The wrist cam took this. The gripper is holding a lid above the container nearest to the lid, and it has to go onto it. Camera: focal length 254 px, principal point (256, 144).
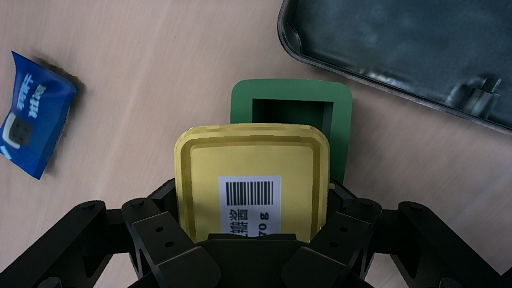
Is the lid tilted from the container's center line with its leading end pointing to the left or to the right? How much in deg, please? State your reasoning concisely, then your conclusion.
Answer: Leading end at (256, 209)
10 mm back along its center line: (256, 220)
If it were straight, that would be at (252, 220)
The difference has a component of 3.8 px to the right
At about 2.14 px/mm, that's 3.8 / 2.14 = 1.8 mm
Its tail end leans asin(1.8 / 10) = 10° that way, so its leading end points to the left
Answer: left, 10 deg
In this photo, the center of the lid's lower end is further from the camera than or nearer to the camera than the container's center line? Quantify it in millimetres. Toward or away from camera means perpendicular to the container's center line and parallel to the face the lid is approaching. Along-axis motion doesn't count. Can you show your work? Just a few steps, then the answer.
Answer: Leading end at (256, 209), container at (286, 151)
Gap along the axis ≈ 31.3 mm
Pushed straight on, it lands at (264, 182)
Its miss has a component of 35.5 px further from the camera
Scale that way ≈ 1.53 px/mm
Offset = 35.5 / 1.53 = 23.2 mm
Answer: further, 23.2 mm
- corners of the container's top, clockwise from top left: (227, 77), (356, 78), (340, 219), (231, 209)
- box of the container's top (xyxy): [227, 77, 356, 219]
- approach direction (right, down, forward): [0.17, -0.28, 0.94]
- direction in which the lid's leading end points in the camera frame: [-0.02, -0.28, 0.96]
